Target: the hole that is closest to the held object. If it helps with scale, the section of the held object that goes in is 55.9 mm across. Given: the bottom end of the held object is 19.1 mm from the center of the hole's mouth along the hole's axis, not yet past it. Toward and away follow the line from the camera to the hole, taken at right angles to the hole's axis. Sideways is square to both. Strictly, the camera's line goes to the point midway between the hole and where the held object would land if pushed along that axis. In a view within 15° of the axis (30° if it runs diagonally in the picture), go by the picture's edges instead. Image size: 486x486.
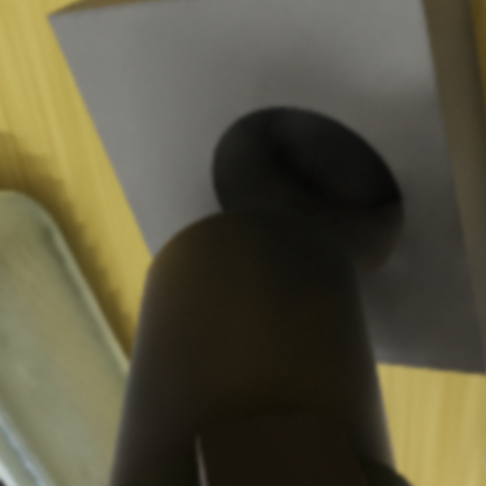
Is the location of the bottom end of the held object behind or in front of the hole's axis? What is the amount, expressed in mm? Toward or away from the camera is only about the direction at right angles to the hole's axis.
Behind, 18 mm

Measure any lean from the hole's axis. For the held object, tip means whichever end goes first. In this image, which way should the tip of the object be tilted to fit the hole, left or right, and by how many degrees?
Right, 24 degrees

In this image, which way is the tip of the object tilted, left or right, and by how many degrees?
Left, 24 degrees
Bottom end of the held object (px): (253, 284)
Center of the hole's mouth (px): (303, 199)
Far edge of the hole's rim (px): (264, 257)
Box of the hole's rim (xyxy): [212, 107, 404, 280]
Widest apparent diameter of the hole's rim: 207 px
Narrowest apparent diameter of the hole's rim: 154 px
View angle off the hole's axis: 43 deg
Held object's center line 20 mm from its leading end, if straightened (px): (216, 340)
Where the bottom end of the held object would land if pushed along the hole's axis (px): (283, 240)
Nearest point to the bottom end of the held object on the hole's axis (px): (274, 242)
